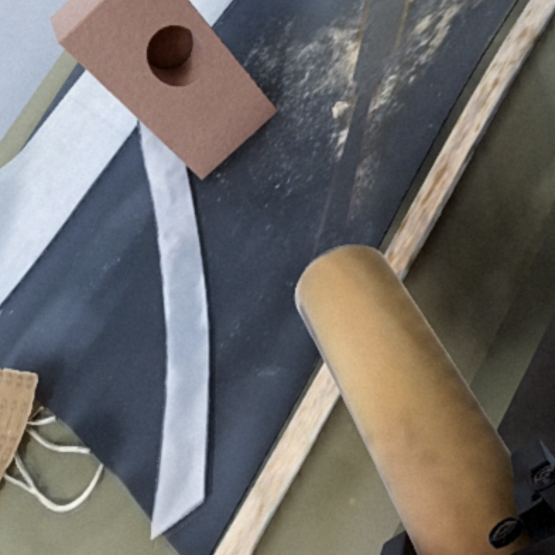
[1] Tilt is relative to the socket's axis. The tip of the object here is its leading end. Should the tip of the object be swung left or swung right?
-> It should be swung left.
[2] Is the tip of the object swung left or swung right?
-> It's swung right.
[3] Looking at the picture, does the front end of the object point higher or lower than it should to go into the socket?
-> higher
